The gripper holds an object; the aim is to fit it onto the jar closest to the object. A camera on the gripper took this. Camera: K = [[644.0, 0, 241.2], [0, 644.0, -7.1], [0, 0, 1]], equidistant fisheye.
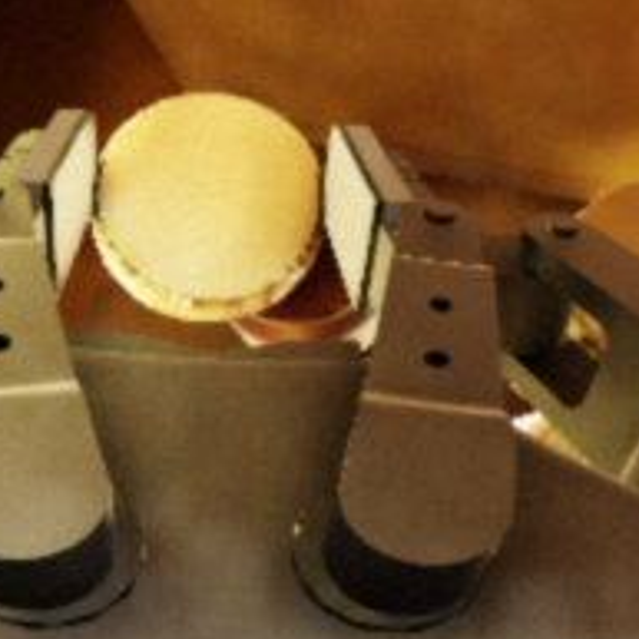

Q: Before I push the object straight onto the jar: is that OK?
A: No. Swing the object's tail end 13 degrees left and 5 degrees farther from the camera, pivoting on its leading end. Shift the object 16 mm right and 7 mm closer to the camera. Then slide it straight on.
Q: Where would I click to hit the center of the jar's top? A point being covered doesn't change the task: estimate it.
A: (292, 223)
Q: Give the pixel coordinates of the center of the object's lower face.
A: (207, 209)
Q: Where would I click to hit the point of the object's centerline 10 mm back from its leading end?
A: (209, 192)
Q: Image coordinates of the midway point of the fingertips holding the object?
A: (211, 171)
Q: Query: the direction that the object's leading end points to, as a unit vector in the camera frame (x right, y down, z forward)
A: [-0.08, 0.65, 0.76]
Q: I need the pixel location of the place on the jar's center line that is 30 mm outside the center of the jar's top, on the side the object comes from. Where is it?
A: (278, 167)
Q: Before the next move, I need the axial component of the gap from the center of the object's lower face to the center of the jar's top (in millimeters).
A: 8
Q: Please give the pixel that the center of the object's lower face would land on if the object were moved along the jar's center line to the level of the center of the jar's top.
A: (215, 223)
